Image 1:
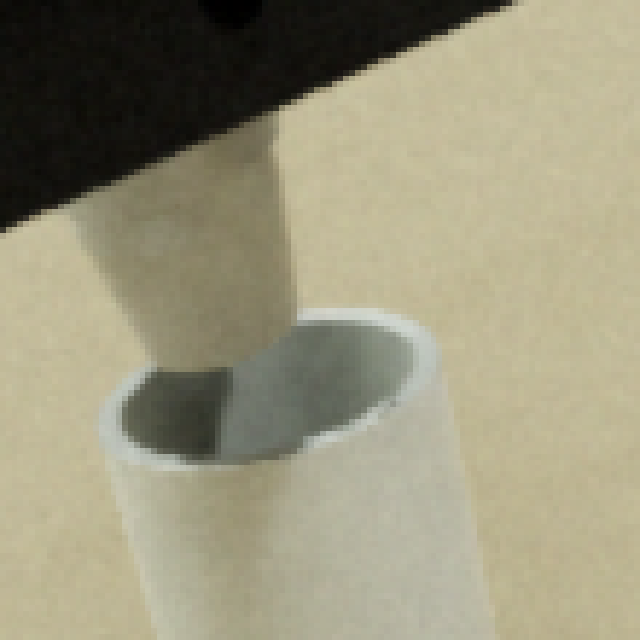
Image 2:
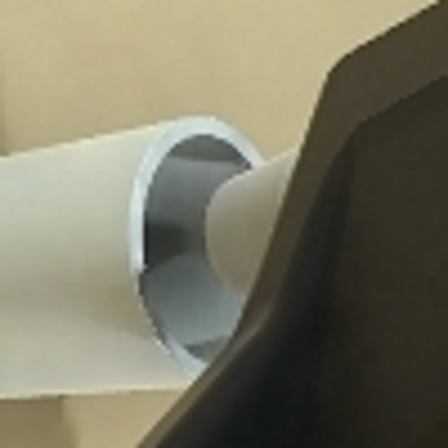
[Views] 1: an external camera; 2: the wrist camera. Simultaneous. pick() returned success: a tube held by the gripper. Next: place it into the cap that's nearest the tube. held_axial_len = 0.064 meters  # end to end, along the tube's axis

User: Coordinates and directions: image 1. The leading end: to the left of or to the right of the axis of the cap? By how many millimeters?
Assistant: 1.2 mm left

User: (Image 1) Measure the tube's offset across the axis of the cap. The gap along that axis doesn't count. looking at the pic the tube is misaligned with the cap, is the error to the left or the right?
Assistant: to the left
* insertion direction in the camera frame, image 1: [0.20, 0.93, 0.31]
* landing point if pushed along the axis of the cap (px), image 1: (242, 404)
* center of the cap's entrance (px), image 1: (267, 388)
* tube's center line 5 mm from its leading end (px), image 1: (192, 239)

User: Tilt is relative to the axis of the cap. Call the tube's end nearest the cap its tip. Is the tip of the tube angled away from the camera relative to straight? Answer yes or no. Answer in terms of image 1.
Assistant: yes

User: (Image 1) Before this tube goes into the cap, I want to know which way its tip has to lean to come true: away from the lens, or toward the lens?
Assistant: Toward the lens
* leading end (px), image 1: (227, 340)

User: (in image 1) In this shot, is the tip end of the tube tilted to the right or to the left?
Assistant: It's tilted to the right.

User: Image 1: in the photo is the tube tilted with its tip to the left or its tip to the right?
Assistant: right

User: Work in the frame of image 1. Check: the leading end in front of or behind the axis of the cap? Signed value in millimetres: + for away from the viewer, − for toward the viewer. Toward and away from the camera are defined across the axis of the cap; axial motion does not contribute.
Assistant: -1.0

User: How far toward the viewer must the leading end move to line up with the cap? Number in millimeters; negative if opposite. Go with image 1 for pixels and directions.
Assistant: -1.0
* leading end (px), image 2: (239, 239)
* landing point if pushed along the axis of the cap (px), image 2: (196, 245)
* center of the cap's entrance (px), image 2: (213, 249)

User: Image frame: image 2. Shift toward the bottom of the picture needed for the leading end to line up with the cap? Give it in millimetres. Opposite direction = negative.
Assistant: 0.3
